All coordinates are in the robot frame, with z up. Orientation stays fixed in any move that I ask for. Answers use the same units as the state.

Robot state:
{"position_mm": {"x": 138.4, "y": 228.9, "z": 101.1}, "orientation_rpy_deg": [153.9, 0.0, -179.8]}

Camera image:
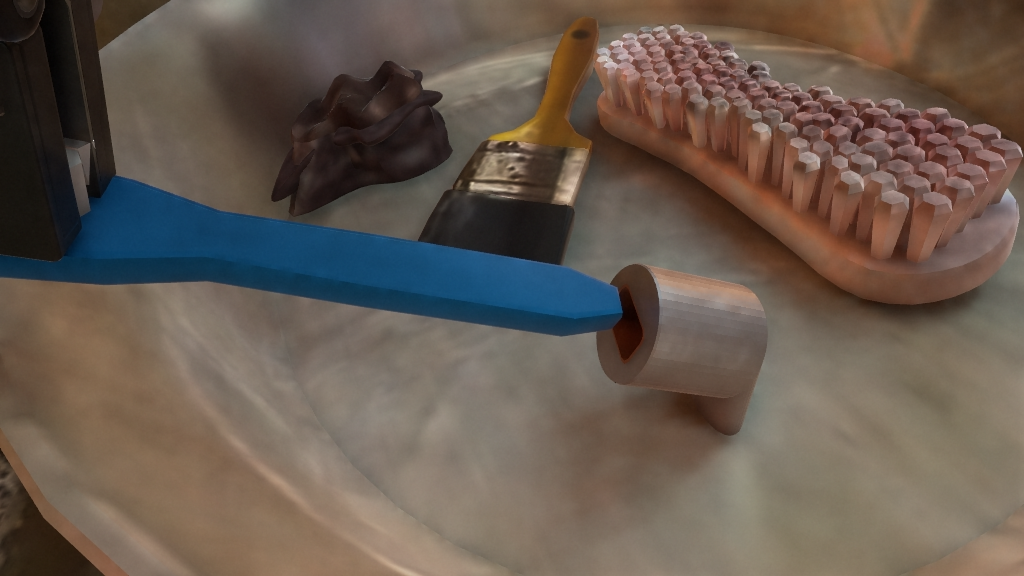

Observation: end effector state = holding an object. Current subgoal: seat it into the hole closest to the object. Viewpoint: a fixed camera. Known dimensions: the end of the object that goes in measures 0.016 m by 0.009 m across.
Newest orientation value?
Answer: [153.9, 0.0, -179.8]
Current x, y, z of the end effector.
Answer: {"x": 138.4, "y": 228.9, "z": 101.1}
